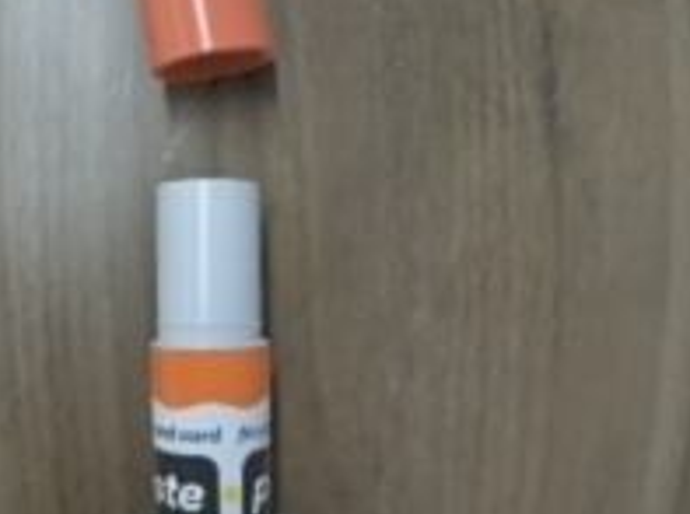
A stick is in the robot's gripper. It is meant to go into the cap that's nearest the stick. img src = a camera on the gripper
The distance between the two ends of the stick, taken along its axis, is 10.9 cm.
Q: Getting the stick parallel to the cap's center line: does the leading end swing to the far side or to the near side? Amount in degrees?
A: 4° to the near side

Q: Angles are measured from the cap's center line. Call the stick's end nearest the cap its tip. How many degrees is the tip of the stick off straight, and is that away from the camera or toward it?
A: 4°, away from the camera

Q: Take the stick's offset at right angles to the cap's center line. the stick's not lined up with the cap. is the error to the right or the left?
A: to the left

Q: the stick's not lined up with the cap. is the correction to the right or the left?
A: to the right

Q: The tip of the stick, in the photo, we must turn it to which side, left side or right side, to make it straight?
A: left

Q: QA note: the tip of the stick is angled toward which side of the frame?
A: Right

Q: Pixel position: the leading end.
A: (208, 186)

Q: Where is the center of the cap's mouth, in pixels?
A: (212, 65)

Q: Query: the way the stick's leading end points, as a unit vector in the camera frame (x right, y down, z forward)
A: [-0.01, -0.99, -0.17]

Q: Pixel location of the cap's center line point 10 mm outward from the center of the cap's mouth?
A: (221, 112)

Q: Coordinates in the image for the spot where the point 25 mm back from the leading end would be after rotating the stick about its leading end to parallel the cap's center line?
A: (229, 306)

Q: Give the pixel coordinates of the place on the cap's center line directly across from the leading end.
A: (233, 181)

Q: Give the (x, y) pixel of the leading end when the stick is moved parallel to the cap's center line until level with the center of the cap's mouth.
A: (187, 70)
